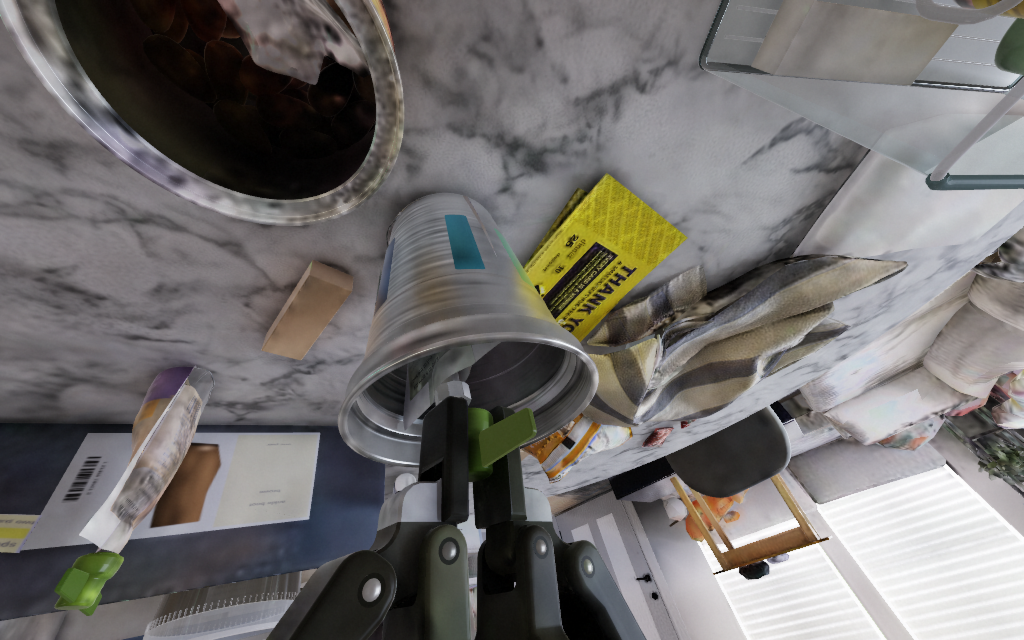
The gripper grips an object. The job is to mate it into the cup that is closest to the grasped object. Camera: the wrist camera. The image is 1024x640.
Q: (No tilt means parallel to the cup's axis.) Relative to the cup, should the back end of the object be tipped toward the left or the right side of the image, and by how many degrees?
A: Toward the right side, 3 degrees
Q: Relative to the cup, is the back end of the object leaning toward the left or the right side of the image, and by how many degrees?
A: Toward the left side, 3 degrees
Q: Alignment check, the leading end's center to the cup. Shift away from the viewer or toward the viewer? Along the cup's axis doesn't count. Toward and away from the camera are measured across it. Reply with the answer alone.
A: Away
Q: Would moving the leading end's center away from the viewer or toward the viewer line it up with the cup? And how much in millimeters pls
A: 6 mm away
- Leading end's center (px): [467, 415]
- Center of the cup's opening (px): [479, 415]
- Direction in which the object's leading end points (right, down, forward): [-0.17, -0.76, 0.63]
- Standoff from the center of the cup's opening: 2 mm
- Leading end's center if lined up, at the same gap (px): [480, 420]
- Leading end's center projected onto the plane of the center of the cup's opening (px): [467, 410]
